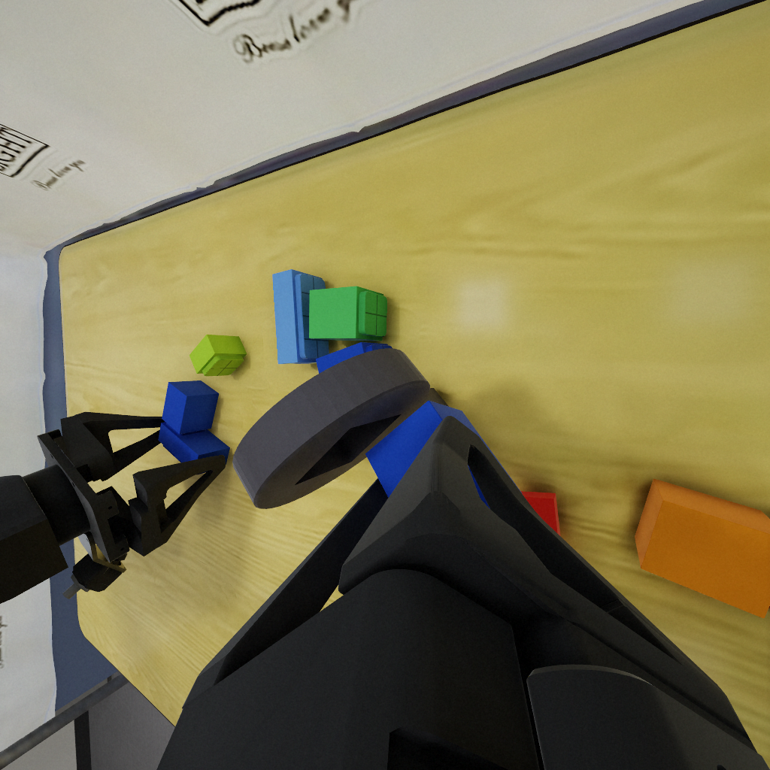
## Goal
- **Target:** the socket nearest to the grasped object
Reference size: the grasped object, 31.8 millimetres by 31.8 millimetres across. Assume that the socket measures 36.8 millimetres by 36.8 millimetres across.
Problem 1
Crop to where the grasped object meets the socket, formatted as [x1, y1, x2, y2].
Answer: [190, 180, 550, 540]
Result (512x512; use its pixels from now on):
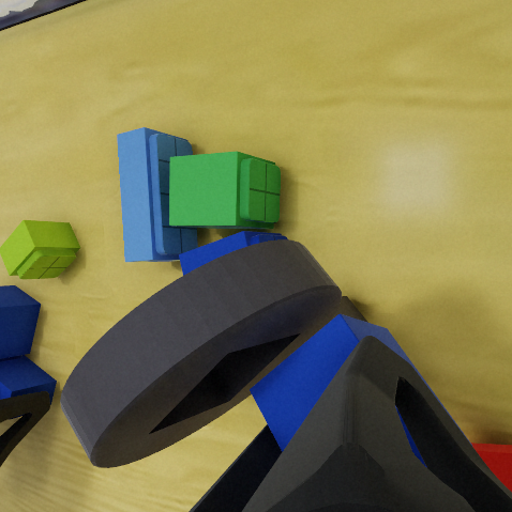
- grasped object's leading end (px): x=321, y=357
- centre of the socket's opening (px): x=228, y=381
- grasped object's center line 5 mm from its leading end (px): x=331, y=372
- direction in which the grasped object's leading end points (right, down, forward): [-0.47, -0.75, 0.46]
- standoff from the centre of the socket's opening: 11.1 mm
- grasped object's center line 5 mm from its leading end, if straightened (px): x=333, y=371
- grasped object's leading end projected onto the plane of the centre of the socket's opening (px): x=297, y=325
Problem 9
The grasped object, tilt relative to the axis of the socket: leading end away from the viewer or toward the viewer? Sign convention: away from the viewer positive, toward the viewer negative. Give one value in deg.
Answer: 10
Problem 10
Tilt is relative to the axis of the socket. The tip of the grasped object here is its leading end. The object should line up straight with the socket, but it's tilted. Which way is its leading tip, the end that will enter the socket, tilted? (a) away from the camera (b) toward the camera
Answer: a
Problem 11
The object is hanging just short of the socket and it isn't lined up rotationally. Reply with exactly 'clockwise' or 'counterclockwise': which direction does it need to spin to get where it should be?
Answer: counterclockwise
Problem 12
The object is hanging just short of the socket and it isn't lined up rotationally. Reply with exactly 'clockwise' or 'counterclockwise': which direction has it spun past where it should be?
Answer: clockwise
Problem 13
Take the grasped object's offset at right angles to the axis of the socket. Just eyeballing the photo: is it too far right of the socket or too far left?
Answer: It's too far right.
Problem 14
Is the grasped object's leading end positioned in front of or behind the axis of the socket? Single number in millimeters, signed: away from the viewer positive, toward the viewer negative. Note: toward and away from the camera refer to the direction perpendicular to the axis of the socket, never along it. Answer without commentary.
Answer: -5.0
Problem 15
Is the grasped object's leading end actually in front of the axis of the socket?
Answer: yes
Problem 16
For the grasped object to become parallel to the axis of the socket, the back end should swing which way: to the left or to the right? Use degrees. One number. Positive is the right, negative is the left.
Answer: 6
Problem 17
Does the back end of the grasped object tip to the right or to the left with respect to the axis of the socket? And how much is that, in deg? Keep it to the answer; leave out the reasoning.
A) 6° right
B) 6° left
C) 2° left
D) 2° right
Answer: B
